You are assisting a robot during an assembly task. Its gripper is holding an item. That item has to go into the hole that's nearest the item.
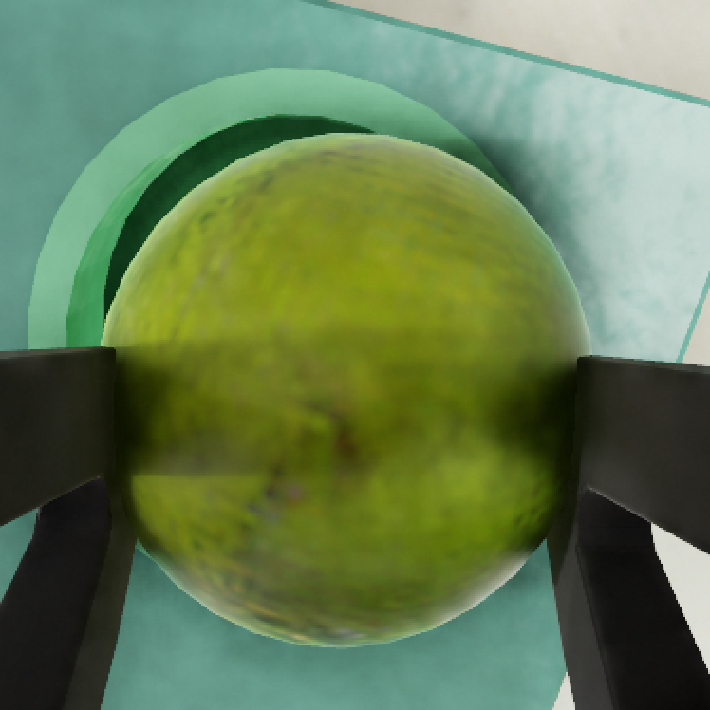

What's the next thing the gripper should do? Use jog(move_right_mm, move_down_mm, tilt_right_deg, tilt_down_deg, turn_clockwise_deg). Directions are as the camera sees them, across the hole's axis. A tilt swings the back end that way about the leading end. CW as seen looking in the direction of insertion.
jog(-6.3, -1.1, 0, 3, 0)
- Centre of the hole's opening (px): (284, 352)
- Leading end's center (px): (341, 389)
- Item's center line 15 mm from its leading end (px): (333, 431)
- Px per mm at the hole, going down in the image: 9.6
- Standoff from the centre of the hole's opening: 9 mm
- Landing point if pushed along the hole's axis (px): (346, 364)
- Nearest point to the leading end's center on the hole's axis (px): (273, 376)
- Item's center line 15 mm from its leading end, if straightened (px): (331, 442)
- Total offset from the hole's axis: 6 mm
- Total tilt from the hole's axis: 3°
